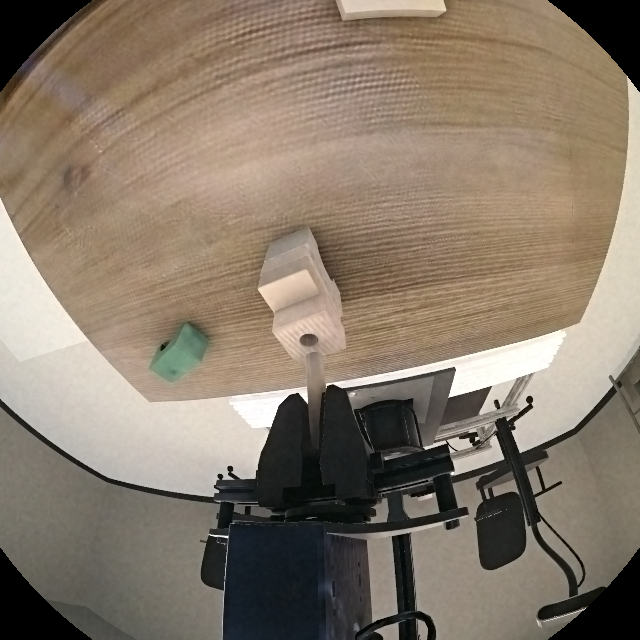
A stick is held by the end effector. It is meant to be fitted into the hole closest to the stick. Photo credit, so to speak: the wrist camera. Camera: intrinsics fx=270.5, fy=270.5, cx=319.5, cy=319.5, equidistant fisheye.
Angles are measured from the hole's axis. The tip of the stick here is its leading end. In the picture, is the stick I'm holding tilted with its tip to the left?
Yes
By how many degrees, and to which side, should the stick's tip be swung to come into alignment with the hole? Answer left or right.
3 degrees, right
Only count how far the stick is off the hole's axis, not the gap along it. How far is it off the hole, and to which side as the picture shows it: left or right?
3 mm to the right
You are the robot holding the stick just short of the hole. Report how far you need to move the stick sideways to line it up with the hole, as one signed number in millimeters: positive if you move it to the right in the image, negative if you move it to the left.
-3 mm
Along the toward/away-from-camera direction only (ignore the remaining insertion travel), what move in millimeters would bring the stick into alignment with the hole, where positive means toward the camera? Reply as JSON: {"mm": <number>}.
{"mm": 5}
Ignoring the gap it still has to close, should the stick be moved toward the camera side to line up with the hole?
Yes
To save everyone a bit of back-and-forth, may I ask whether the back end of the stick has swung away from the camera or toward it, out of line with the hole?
Away
